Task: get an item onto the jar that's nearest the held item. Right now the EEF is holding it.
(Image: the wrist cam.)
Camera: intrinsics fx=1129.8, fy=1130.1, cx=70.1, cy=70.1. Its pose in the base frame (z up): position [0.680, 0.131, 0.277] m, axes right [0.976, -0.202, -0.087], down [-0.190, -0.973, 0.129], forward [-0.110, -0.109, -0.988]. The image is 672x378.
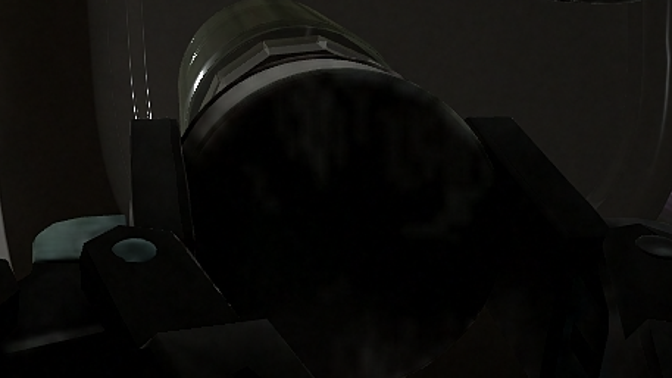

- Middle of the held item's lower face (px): (318, 209)
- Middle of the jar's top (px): (306, 152)
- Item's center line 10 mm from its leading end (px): (332, 225)
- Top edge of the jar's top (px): (309, 40)
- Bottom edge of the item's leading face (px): (315, 361)
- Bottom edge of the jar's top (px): (303, 261)
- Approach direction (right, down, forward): [0.09, -0.13, 0.99]
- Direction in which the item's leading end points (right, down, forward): [0.03, -0.10, 0.99]
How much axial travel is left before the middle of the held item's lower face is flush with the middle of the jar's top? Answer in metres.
Unclear when looking along the axis: probably 0.0130 to 0.0330 m. A side view would settle it.
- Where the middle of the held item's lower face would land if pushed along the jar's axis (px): (296, 166)
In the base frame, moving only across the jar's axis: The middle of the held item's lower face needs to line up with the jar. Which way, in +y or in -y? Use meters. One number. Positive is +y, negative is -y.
0.0021
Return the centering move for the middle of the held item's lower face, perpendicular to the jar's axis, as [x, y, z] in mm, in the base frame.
[2.1, 2.1, 0.0]
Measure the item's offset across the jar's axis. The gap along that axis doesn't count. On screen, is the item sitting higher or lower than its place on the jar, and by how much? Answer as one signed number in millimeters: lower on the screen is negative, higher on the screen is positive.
-2.4 mm
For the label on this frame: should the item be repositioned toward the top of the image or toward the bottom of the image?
Top
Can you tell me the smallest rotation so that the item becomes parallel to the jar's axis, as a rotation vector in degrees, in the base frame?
[1, -4, 0]
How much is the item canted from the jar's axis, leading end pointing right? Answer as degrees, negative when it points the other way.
-3
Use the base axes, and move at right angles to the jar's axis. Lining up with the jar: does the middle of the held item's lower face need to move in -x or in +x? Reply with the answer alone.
+x
